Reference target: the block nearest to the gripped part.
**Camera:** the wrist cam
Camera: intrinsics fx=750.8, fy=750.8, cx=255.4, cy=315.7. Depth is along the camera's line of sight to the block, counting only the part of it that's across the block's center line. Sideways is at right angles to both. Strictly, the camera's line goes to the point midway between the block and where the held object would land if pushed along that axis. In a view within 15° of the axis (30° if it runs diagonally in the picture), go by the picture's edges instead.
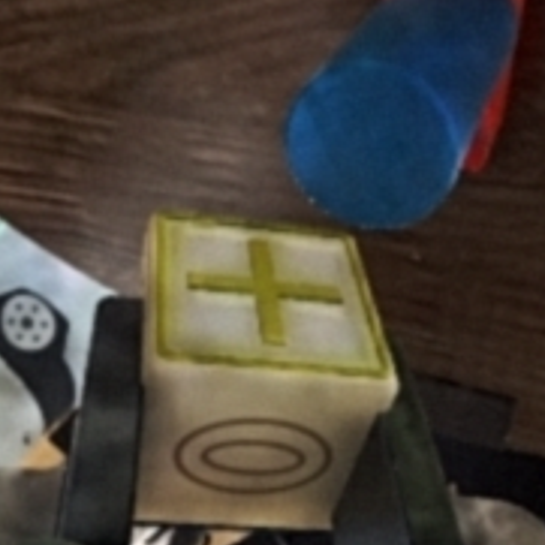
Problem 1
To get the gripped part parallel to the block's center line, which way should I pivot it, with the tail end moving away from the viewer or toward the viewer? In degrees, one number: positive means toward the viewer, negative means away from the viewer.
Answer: -13.2
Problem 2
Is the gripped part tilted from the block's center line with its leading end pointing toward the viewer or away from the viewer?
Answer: away
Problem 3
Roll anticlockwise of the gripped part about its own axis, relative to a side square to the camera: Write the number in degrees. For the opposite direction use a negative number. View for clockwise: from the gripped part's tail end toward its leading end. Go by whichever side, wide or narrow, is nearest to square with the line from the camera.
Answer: -13.9
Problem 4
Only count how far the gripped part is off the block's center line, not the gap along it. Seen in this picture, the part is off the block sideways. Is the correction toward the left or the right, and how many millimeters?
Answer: Toward the right, 4.1 mm
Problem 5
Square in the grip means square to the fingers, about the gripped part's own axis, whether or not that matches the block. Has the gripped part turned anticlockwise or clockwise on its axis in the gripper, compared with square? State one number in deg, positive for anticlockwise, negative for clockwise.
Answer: -0.3
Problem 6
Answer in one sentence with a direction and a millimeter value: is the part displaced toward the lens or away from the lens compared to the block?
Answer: It is displaced 16.2 mm away from the lens.
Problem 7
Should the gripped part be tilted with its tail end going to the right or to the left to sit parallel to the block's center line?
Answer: left
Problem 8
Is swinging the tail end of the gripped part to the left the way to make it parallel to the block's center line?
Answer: yes
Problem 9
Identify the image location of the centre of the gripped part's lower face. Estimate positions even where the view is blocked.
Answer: (235, 301)
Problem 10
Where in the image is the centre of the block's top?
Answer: (366, 154)
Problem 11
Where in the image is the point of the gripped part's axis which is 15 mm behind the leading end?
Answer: (240, 370)
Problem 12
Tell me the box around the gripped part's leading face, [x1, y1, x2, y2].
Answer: [128, 201, 356, 381]
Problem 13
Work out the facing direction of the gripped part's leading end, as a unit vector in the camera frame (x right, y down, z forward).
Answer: [-0.07, -0.65, 0.76]
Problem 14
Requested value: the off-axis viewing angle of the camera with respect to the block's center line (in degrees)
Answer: 31.7 degrees
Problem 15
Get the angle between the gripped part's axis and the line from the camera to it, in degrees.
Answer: 39.3 degrees
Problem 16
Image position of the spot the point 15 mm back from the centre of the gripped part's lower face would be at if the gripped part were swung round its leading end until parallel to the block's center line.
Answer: (190, 364)
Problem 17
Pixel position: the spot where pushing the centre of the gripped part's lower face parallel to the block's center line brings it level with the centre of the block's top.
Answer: (301, 206)
